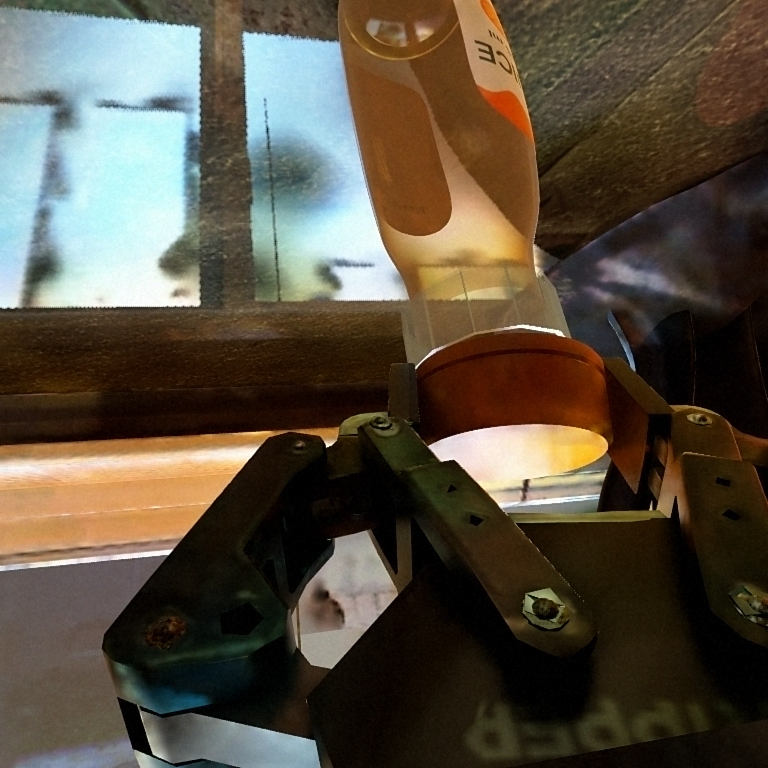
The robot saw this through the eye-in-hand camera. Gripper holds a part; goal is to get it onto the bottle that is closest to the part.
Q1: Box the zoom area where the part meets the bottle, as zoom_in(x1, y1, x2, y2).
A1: zoom_in(370, 250, 680, 560)
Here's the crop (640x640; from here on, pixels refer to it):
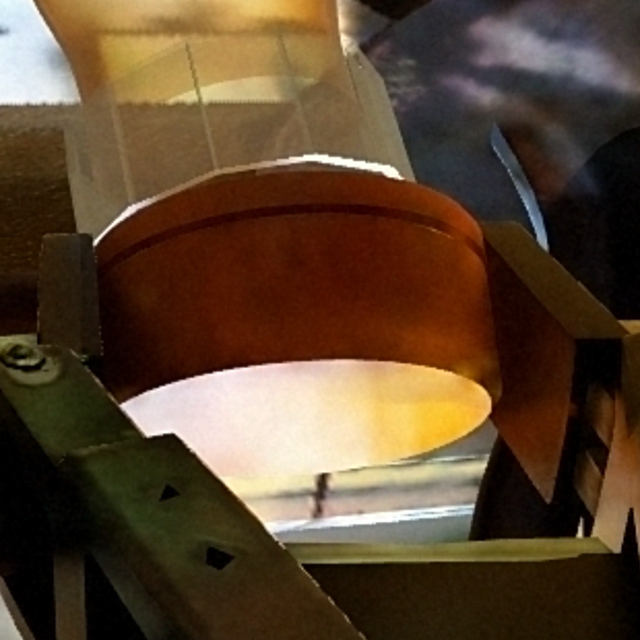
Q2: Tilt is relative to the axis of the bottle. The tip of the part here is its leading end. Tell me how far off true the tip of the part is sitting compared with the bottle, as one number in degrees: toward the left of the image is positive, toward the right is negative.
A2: -7°
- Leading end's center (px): [275, 264]
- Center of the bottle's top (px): [248, 247]
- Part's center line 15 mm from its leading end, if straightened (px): [300, 363]
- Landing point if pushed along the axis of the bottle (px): [270, 240]
